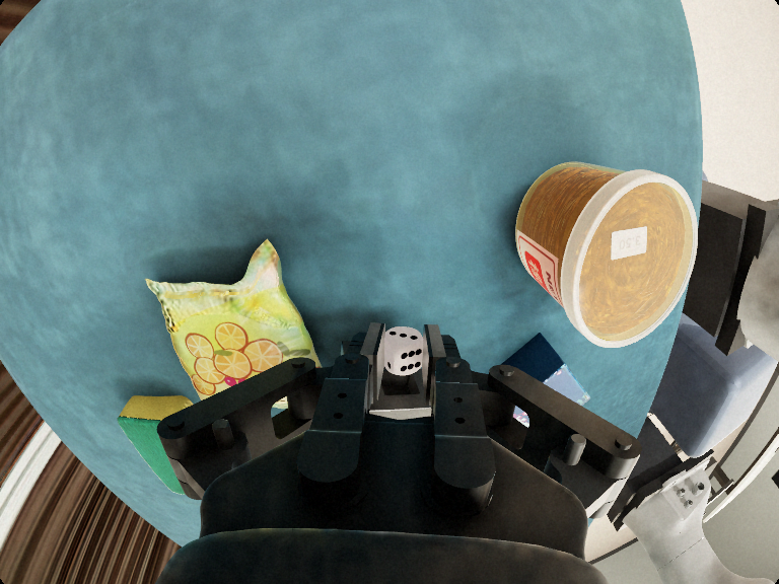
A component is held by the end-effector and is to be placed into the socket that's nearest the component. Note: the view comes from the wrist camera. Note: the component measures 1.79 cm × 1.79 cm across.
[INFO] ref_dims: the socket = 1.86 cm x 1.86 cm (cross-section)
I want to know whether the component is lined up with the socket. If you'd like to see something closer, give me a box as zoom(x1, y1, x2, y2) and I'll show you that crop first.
zoom(350, 320, 460, 430)
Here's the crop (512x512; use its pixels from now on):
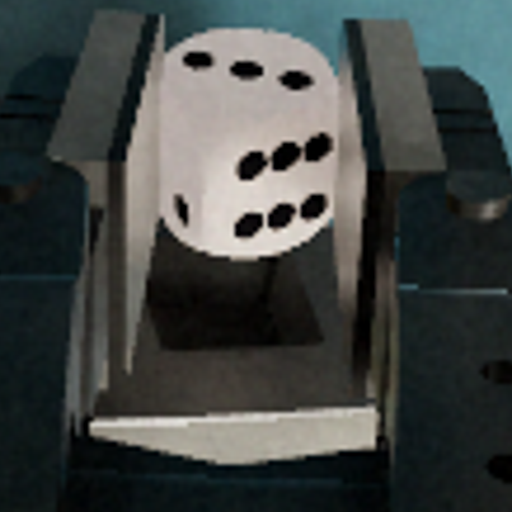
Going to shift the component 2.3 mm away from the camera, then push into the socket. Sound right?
Not yet. That move goes the wrong way. Tilt the component's tail end 8° right, pivoting on its leading end. Twist it 13° clockwise, as seen from its tail end. Shift the component 2.3 mm toward the camera. Then slide it straight in.
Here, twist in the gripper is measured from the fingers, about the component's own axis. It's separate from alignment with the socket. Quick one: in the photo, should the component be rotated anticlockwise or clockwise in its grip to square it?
It should be rotated clockwise in its grip.
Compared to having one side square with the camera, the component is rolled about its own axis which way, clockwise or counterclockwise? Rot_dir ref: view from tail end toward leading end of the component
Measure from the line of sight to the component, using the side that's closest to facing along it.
Counterclockwise
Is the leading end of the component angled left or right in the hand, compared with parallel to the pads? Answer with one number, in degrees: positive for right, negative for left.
0
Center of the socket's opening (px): (225, 290)
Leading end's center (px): (240, 208)
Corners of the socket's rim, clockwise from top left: (128, 237), (284, 235), (327, 344), (160, 351)
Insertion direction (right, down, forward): [-0.15, 0.89, 0.43]
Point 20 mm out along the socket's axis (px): (257, 146)
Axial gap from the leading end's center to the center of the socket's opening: 9.8 mm
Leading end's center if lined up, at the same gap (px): (240, 222)
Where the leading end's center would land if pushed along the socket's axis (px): (225, 277)
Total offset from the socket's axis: 2.3 mm
